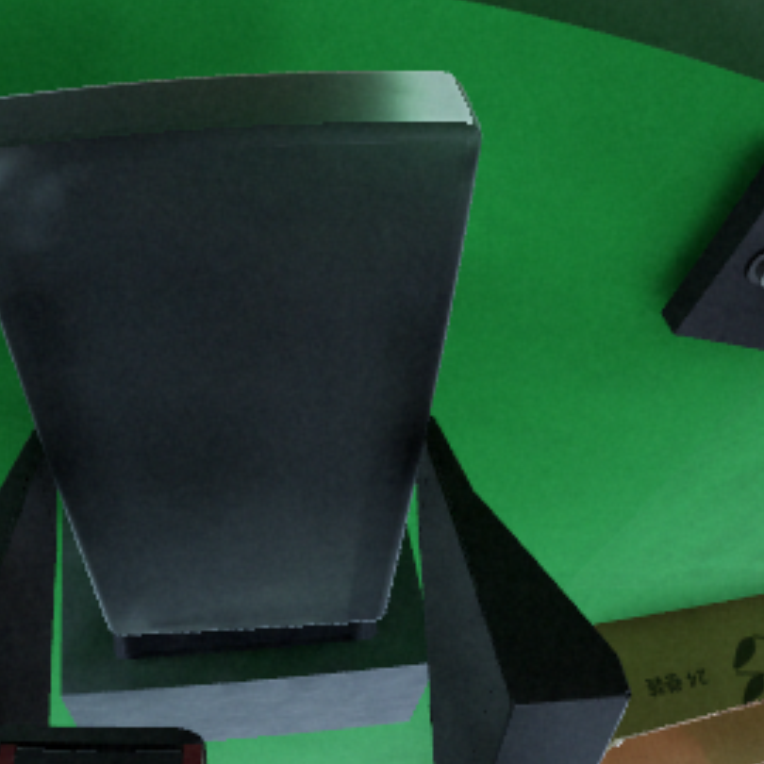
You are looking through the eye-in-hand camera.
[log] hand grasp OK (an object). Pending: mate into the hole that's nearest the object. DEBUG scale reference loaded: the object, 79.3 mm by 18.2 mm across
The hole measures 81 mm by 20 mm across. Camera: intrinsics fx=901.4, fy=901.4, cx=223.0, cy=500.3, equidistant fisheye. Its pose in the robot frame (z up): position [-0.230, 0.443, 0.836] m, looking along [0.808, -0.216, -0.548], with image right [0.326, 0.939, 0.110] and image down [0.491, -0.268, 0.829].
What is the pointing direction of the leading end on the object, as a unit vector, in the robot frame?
[0.96, -0.28, 0.00]

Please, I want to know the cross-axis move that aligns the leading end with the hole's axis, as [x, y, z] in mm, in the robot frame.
[0.0, -0.1, -3.3]

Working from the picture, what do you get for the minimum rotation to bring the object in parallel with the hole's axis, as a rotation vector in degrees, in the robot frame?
[0, 0, -1]

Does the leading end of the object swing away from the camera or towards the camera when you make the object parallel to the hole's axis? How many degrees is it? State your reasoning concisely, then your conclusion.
If it were straight, the object would be seen about 27° from end-on
It's seen about 27° from end-on
Its tail end leans 27 - 27 = 0°
So: 0°

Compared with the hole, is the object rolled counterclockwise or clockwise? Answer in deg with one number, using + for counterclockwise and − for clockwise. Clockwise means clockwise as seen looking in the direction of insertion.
-2

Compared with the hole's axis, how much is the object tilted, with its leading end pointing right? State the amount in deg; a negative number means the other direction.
1

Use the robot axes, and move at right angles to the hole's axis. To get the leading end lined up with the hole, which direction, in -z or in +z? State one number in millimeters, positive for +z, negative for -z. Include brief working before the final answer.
Move right ≈ -0.5 mm, along [0.30, 0.95, 0.11]
Move away from the camera ≈ 3.2 mm, along [0.03, 0.10, -0.99]
z: -0.5 × 0.11 + 3.2 × -0.99 = -3.2 mm
So: -3.2

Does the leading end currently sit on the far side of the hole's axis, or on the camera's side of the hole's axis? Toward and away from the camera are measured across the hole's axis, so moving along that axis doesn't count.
camera's side

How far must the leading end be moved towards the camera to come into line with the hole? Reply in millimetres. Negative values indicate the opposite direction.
-3.2
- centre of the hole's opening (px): (244, 620)
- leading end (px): (246, 604)
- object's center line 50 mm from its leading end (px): (240, 511)
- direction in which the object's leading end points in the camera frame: [0.05, 0.55, 0.84]
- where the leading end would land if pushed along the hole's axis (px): (246, 630)
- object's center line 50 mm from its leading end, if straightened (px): (244, 510)
